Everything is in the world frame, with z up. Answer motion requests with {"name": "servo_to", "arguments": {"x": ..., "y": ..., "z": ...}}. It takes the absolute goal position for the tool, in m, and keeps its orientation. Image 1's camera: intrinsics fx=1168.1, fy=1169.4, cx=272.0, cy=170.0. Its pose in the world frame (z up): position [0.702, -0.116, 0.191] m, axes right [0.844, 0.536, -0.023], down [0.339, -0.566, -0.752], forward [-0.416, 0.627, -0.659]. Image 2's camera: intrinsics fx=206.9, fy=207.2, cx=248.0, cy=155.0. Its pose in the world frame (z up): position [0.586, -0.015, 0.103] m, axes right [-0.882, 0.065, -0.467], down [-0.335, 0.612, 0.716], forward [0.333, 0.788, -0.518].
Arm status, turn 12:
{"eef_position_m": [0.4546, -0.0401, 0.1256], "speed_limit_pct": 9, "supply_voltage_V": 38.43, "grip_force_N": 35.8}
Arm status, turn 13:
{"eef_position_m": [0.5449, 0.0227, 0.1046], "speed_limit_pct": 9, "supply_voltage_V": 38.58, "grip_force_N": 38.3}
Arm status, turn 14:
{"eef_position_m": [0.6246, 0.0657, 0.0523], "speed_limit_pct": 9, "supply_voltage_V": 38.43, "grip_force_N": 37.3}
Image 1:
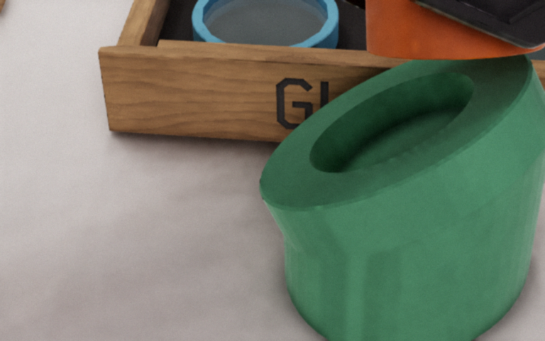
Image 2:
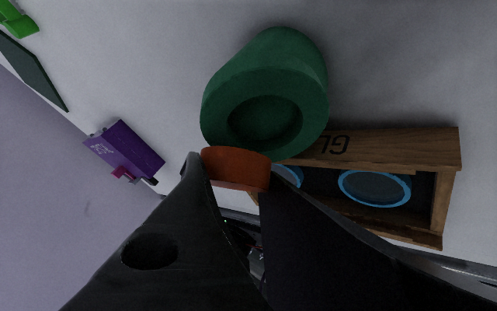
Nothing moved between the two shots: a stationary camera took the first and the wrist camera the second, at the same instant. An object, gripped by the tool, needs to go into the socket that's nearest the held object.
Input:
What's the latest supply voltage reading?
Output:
38.43 V
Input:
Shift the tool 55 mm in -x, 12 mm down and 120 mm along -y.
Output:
{"name": "servo_to", "arguments": {"x": 0.5696, "y": -0.0543, "z": 0.0403}}
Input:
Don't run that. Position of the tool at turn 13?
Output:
[0.5449, 0.0227, 0.1046]
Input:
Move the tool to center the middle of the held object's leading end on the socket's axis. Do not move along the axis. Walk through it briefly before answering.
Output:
Now at [0.6246, 0.0657, 0.0523]
Move by [-0.0130, -0.0108, -0.0079]
x: 0.6246 - 0.0130 = 0.6116
y: 0.0657 - 0.0108 = 0.0549
z: 0.0523 - 0.0079 = 0.0444
=> {"name": "servo_to", "arguments": {"x": 0.6116, "y": 0.0549, "z": 0.0444}}
